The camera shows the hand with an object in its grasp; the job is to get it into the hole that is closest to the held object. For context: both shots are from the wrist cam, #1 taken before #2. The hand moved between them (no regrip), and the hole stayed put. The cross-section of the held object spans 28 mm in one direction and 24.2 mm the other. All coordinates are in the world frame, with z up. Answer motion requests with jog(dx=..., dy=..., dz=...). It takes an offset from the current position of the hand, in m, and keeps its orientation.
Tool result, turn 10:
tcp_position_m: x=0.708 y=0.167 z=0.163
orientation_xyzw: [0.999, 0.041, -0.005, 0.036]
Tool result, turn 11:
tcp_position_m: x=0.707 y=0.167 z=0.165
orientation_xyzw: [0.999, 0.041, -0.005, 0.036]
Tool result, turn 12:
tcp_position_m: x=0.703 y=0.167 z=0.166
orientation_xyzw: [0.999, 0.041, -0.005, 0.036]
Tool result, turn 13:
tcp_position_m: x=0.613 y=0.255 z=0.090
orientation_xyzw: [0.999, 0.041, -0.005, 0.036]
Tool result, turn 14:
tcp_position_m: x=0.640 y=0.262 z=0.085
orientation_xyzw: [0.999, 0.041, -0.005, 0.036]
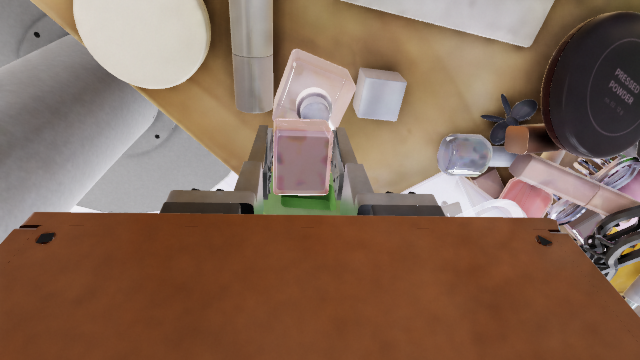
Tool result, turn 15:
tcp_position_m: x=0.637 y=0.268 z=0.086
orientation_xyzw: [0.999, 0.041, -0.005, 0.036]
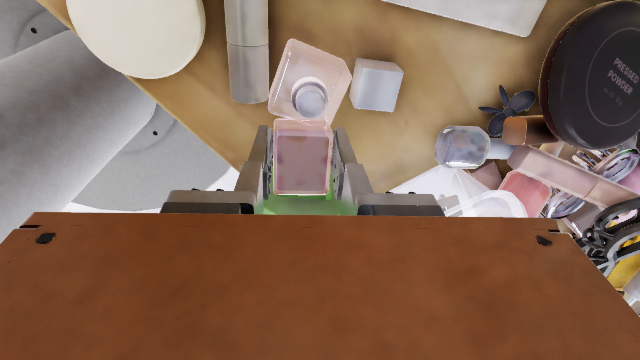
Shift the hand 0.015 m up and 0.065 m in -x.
jog(dx=-0.065, dy=0.000, dz=0.015)
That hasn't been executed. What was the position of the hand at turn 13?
x=0.613 y=0.255 z=0.090
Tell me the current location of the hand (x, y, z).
x=0.637 y=0.268 z=0.086
